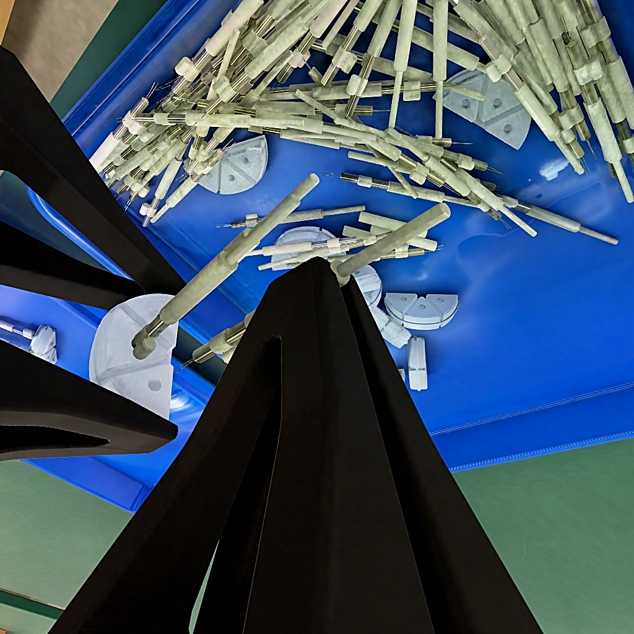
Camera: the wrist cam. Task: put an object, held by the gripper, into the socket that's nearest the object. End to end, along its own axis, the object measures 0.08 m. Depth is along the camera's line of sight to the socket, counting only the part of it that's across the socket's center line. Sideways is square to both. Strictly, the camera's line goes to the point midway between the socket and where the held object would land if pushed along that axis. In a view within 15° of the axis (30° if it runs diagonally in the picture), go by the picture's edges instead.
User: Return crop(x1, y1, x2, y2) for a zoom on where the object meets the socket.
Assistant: crop(130, 290, 270, 430)
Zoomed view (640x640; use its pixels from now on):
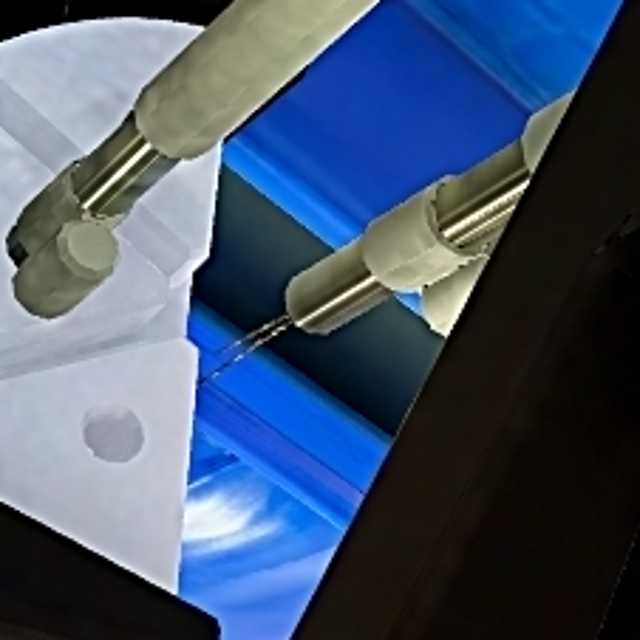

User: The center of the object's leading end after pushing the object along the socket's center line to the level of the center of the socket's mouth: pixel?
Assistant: (146, 415)

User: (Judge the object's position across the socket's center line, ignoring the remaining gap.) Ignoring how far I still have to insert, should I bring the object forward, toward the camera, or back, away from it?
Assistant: I should bring it forward.

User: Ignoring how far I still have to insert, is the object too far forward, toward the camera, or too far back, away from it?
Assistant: It's too far back.

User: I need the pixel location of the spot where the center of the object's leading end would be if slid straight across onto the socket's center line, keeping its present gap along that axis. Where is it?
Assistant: (172, 386)

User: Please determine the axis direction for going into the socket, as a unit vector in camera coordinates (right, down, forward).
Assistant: [-0.67, 0.44, 0.59]

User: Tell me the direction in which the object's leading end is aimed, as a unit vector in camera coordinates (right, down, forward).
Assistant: [-0.67, 0.36, 0.65]

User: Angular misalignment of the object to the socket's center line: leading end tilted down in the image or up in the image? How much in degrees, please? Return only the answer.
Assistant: Up, 3.5°

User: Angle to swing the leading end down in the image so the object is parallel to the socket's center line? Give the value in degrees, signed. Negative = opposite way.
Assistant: 3.5

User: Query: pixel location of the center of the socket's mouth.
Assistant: (110, 433)

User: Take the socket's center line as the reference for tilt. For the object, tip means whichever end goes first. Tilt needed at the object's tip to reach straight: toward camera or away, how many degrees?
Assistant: Toward, 5.1°

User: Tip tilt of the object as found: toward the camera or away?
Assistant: As found, the tip is tilted 5.1° away from the camera.

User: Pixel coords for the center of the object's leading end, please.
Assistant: (208, 368)
